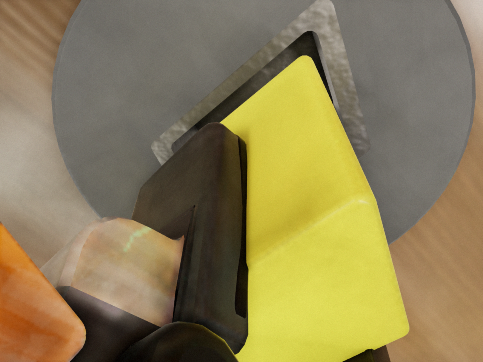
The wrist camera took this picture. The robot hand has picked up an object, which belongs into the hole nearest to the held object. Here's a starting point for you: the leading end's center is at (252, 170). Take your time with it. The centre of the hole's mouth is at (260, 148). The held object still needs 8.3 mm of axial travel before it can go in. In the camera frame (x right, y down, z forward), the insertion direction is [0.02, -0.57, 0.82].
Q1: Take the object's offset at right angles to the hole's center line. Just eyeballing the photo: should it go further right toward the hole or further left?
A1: It should go further right.
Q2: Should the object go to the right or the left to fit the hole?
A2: It should go to the right.
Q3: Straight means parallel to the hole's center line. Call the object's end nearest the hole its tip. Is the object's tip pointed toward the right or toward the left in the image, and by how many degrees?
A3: Toward the left, 3°
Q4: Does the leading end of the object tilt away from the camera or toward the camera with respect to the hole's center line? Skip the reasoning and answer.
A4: Toward
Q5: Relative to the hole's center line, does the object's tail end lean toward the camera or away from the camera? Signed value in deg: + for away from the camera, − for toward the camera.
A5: +2
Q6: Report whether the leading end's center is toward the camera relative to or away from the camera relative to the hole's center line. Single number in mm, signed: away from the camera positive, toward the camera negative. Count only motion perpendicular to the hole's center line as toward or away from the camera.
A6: +0.4
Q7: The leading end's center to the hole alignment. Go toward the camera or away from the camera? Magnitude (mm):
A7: Toward, 0.4 mm
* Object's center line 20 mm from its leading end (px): (259, 236)
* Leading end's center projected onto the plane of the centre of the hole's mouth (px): (252, 150)
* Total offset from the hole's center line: 1.9 mm
